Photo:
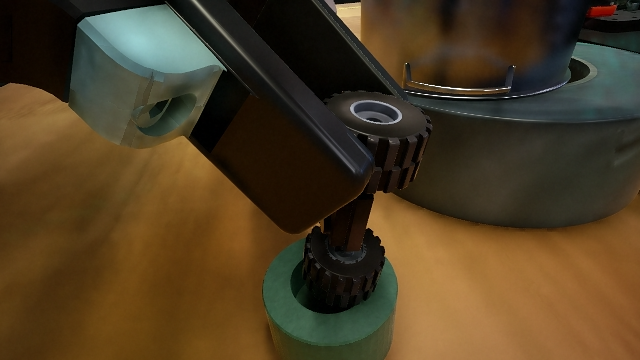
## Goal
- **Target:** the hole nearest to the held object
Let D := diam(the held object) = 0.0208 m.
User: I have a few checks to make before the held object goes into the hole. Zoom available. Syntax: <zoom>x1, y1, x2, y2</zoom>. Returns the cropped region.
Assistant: <zoom>220, 20, 550, 350</zoom>
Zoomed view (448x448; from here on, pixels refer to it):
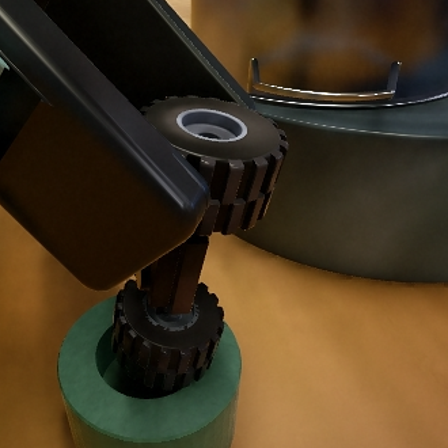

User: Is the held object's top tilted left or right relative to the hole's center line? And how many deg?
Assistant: right, 9°

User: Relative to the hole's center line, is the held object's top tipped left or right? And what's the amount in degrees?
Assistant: right, 9°

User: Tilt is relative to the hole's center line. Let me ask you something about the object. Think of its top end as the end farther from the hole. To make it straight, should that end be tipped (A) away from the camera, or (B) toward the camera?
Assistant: A

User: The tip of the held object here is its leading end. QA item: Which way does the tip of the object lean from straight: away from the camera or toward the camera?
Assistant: The tip leans 5° away from the camera.

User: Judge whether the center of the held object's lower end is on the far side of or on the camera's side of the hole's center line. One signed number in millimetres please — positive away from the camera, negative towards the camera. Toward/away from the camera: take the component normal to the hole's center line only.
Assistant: 0

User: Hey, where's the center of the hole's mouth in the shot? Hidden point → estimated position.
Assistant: (148, 351)

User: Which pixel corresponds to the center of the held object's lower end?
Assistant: (161, 344)

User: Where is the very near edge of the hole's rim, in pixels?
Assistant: (150, 398)

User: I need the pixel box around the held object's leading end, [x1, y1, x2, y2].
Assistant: [110, 304, 212, 391]

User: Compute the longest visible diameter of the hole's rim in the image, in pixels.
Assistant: 106 px

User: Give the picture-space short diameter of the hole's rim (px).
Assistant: 86 px

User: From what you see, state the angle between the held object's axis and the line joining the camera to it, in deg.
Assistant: 37°

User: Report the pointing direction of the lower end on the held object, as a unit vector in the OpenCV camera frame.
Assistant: [-0.10, 0.78, 0.61]

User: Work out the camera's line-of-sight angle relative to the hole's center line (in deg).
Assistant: 39°

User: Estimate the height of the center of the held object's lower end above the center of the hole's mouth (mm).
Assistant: 2 mm

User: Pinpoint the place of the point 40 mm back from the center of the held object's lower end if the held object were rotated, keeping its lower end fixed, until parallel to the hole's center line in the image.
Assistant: (153, 167)

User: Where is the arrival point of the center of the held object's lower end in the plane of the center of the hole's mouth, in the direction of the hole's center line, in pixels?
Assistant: (162, 352)
